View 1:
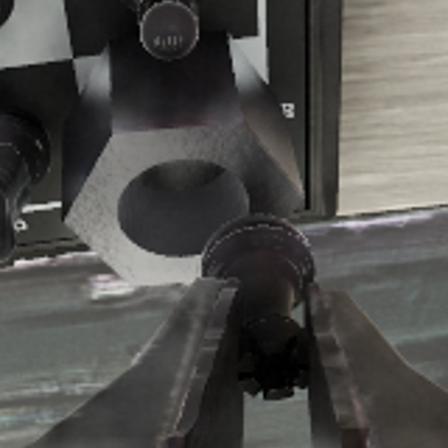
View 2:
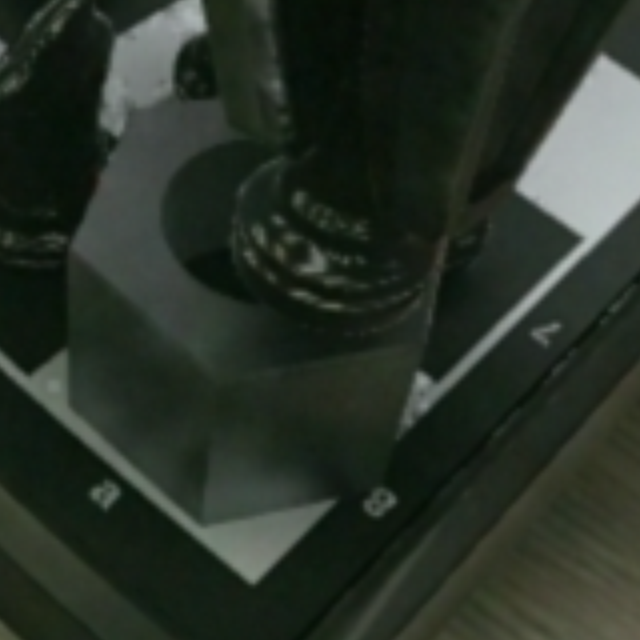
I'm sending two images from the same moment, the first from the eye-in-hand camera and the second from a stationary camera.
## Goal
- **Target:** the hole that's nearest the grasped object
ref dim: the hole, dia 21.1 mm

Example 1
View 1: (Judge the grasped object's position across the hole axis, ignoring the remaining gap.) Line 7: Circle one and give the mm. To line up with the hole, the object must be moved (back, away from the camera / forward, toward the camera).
Forward, toward the camera, 6.1 mm
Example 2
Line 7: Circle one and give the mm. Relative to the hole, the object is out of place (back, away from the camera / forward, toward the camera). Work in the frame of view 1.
Back, away from the camera, 6.1 mm
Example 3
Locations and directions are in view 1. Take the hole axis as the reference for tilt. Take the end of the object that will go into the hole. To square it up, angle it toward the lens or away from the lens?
Toward the lens
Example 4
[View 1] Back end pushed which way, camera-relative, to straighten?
Away from the camera.
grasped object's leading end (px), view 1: (255, 258)
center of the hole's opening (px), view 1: (183, 210)
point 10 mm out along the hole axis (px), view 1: (188, 254)
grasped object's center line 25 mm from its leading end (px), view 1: (274, 361)
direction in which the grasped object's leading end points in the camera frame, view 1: [-0.15, -0.58, 0.80]
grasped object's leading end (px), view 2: (326, 266)
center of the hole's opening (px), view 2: (270, 218)
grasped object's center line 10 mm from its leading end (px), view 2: (356, 176)
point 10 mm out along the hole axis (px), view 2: (283, 143)
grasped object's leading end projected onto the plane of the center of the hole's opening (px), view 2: (315, 315)
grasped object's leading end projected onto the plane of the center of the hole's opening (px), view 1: (250, 228)
